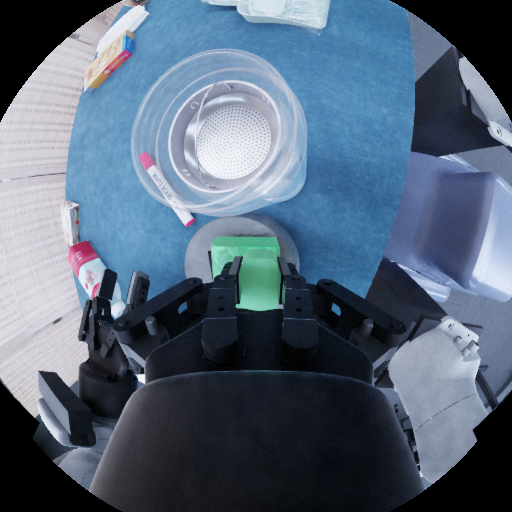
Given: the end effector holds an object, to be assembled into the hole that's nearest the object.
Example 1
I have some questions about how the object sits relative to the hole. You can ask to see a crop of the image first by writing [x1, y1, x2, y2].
[170, 200, 310, 340]
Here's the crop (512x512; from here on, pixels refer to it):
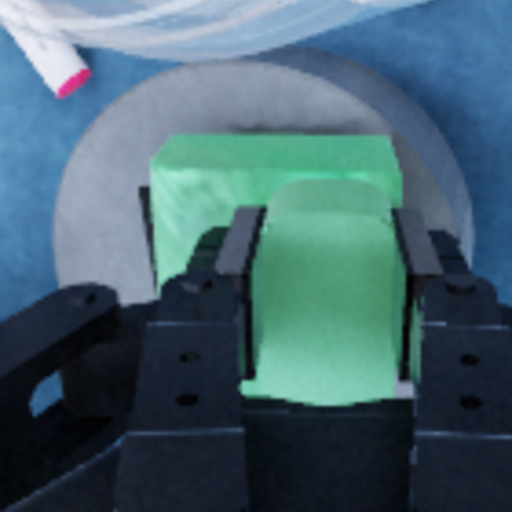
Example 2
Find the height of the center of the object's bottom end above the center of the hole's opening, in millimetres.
12.0
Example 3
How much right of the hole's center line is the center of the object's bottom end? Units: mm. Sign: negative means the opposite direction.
17.1
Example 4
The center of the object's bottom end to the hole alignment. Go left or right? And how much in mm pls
17.1 mm left
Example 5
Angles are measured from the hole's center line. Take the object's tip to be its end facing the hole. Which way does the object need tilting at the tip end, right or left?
Right
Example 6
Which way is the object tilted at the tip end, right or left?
Left
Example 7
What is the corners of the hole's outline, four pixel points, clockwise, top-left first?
(137, 185), (326, 180), (344, 381), (170, 370)
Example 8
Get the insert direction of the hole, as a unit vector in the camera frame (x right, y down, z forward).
[0.24, -0.30, 0.92]
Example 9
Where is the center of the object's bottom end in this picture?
(280, 244)
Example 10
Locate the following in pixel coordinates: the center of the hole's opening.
(240, 284)
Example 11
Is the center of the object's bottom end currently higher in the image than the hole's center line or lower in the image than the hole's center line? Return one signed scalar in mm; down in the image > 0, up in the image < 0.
-19.7
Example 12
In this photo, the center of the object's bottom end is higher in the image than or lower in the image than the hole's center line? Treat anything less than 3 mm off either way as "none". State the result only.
Higher
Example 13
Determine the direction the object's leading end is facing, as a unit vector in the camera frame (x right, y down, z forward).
[0.02, -0.31, 0.95]
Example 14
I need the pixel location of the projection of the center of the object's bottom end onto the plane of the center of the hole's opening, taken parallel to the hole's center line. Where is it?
(292, 230)
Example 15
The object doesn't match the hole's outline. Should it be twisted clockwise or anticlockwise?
anticlockwise
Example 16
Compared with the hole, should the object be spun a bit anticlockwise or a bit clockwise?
anticlockwise
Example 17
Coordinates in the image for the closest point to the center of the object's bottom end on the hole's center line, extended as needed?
(227, 300)
